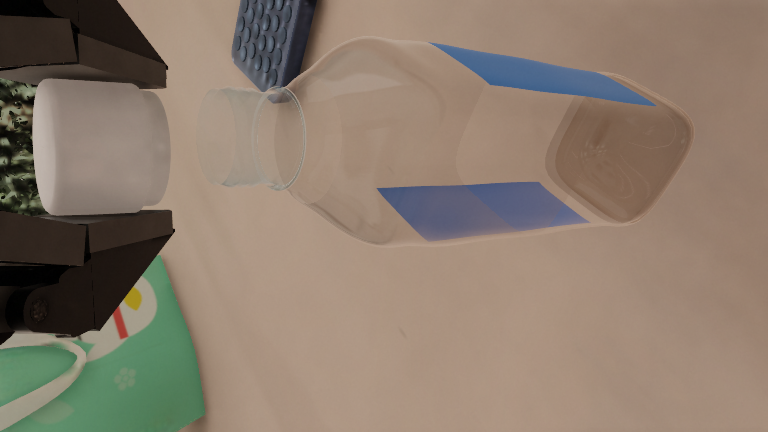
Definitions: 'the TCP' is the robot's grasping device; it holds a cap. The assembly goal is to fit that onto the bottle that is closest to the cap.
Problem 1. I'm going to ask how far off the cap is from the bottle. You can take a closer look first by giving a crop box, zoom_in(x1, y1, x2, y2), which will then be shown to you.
zoom_in(0, 30, 290, 320)
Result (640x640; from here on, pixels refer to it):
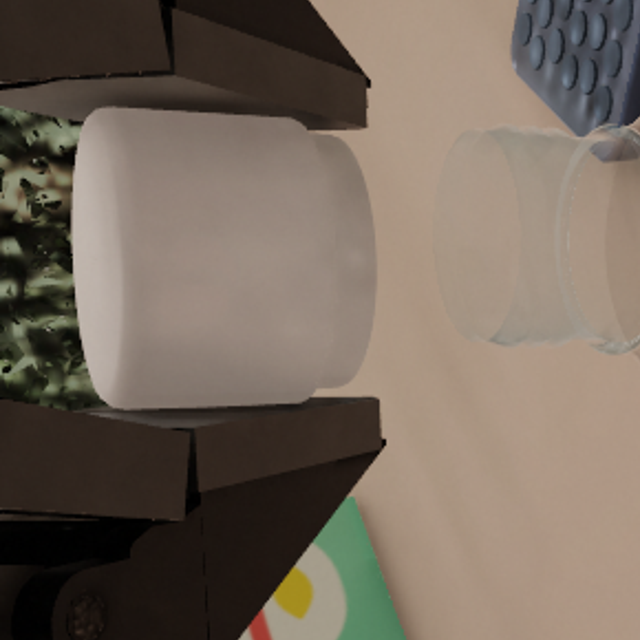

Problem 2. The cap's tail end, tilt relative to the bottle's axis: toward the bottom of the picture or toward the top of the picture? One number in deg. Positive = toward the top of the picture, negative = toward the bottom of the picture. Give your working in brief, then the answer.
Leading end at x=335, y=262
20 mm back along its center line: x=142, y=259
If it were straight, that would be at x=143, y=260
The difference has a component of 0.6 px toward the top of the picture
At about 9.46 px/mm, that's 0.6 / 9.46 = 0.1 mm
Its tail end leans asin(0.1 / 20) = 0° that way
Answer: 0

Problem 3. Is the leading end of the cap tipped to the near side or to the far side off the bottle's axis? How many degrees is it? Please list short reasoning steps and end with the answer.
Leading end at x=335, y=262
20 mm back along its center line: x=142, y=259
If it were straight, that would be at x=143, y=260
The difference has a component of 0.5 px to the far side
At about 2.04 px/mm, that's 0.5 / 2.04 = 0.2 mm
Its tail end leans asin(0.2 / 20) = 1° that way, so its leading end points to the near side
Answer: 1 degree to the near side

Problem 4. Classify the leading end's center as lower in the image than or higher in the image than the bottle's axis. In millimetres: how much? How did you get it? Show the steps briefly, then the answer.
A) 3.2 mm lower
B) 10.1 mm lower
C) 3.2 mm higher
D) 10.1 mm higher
Leading end at x=335, y=262, bottle at x=491, y=237
Gap along the axis ≈ 16.2 mm
Pushed straight on, it lands at x=468, y=263
Its miss has a component of 26.6 px toward the bottom of the picture
Scale that way ≈ 8.28 px/mm
Offset = 26.6 / 8.28 = 3.2 mm
Answer: A

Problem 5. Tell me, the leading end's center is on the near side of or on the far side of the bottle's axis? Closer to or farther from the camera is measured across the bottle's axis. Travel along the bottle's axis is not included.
far side

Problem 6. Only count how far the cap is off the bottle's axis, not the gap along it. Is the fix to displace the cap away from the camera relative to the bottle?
No

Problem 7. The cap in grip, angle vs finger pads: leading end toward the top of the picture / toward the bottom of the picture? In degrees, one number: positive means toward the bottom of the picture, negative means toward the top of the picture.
0
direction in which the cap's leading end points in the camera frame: [0.78, -0.06, 0.62]
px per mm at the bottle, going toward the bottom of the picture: 8.4
